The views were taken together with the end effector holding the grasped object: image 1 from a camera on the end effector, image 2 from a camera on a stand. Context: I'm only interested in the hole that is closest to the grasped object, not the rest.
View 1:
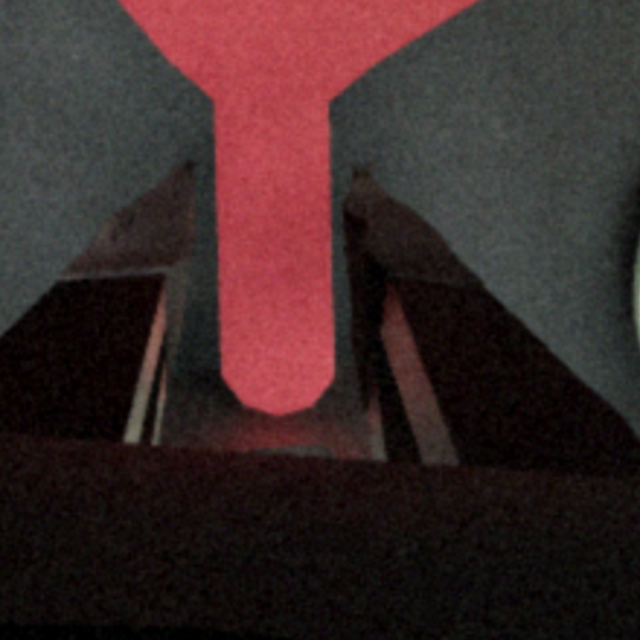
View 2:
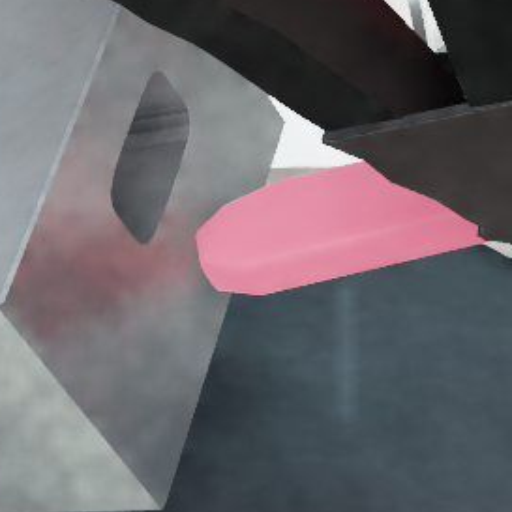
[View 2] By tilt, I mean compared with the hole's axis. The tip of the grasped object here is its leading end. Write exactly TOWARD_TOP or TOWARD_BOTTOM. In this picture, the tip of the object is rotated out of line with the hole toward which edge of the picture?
TOWARD_BOTTOM
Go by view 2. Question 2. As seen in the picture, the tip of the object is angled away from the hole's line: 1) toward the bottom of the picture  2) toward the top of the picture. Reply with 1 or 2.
1
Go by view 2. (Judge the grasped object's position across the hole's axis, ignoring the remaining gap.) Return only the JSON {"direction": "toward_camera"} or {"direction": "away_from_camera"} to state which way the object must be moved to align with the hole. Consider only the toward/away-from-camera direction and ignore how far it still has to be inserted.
{"direction": "toward_camera"}
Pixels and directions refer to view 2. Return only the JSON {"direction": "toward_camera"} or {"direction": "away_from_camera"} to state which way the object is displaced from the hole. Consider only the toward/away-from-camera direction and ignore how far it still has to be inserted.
{"direction": "away_from_camera"}
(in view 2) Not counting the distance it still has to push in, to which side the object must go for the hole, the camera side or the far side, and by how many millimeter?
To the camera side, 7.8 mm.
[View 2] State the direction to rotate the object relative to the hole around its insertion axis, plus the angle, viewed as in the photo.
counterclockwise, 9°
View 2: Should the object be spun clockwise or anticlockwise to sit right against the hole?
anticlockwise
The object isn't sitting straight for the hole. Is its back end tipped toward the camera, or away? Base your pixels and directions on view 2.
Toward
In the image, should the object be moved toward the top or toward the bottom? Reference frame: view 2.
Top
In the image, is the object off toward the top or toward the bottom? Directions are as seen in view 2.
Bottom
